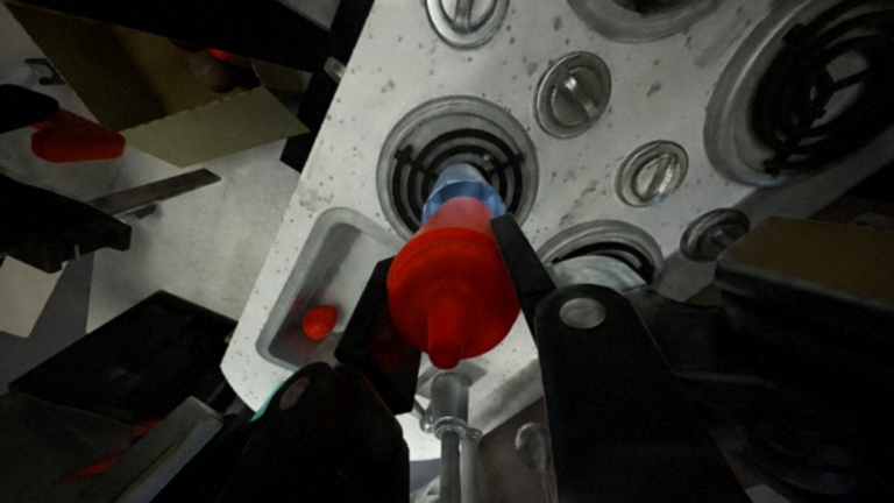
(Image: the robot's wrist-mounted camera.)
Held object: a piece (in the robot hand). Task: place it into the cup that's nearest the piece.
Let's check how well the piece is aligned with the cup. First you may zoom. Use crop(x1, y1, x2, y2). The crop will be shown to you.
crop(290, 110, 660, 480)
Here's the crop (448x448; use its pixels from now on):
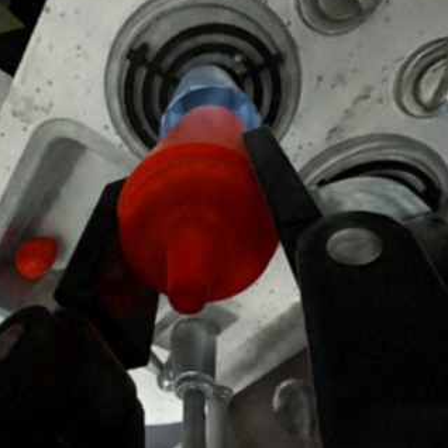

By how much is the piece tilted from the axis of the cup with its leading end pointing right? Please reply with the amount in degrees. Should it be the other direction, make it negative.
3

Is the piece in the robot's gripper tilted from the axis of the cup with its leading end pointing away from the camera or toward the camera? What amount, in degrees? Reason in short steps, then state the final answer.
Leading end at (209, 142)
50 mm back along its center line: (204, 176)
If it were straight, that would be at (216, 206)
The difference has a component of 29.1 px toward the camera
At about 2.77 px/mm, that's 29.1 / 2.77 = 10.5 mm
Its tail end leans asin(10.5 / 50) = 12° that way, so its leading end points away from the camera
Final answer: Away, 12°

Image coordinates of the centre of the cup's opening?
(210, 136)

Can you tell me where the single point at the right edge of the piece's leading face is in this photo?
(247, 137)

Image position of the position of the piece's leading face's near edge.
(205, 104)

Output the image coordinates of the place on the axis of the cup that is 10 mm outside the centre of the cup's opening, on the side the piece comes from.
(211, 144)

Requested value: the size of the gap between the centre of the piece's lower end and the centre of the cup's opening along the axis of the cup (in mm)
7.1 mm

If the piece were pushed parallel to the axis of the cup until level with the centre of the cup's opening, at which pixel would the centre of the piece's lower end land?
(209, 135)

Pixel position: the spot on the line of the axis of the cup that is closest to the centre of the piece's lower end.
(211, 142)
